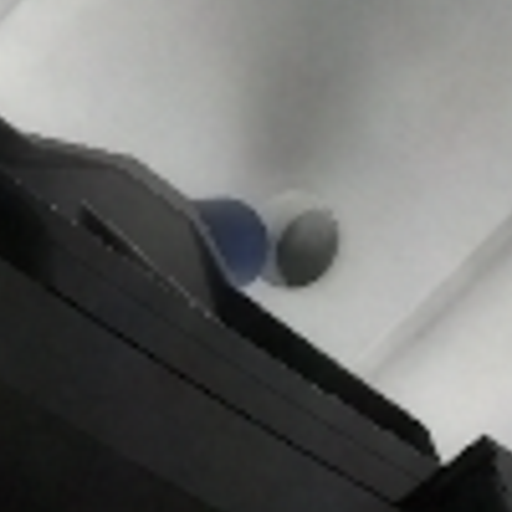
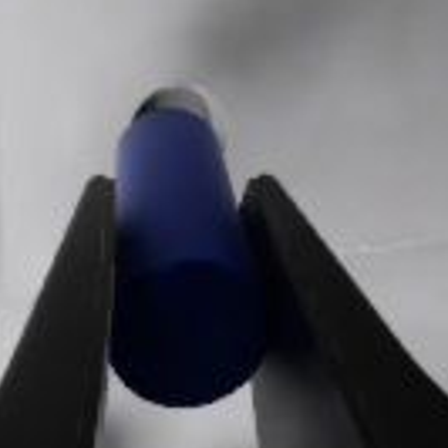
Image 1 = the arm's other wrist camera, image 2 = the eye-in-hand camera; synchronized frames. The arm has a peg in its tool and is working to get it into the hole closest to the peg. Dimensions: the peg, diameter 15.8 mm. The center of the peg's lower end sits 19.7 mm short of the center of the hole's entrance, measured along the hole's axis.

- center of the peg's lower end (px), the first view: (223, 244)
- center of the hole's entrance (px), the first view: (292, 240)
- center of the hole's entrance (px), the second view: (179, 134)
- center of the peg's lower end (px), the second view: (168, 157)
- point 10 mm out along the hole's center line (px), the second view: (191, 142)
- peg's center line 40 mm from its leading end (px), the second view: (184, 290)
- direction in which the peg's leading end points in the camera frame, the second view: [-0.15, -0.19, 0.97]
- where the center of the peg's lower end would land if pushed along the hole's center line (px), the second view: (148, 140)
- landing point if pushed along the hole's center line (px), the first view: (271, 263)
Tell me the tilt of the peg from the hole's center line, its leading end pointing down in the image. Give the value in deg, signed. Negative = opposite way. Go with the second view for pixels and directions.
-11.4
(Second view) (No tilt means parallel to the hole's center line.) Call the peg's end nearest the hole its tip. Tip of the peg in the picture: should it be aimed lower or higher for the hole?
lower
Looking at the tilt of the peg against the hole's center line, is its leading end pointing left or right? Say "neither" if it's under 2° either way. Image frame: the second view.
right
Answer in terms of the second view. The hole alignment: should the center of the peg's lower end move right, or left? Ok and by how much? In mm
right, 5.4 mm
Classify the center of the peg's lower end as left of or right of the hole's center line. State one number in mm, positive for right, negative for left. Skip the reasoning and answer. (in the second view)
-5.4
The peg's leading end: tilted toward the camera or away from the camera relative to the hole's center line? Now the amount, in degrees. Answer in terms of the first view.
Unclear from this view: probably between 15.0° toward and 17.0° away. A closer look or another angle would help.
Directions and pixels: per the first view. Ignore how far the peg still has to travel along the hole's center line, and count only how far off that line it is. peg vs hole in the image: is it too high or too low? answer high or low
low
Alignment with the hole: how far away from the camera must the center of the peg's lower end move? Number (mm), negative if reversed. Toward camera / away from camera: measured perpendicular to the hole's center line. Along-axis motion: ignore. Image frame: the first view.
-1.9
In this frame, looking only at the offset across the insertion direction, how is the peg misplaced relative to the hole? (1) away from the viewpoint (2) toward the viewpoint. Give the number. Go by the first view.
1
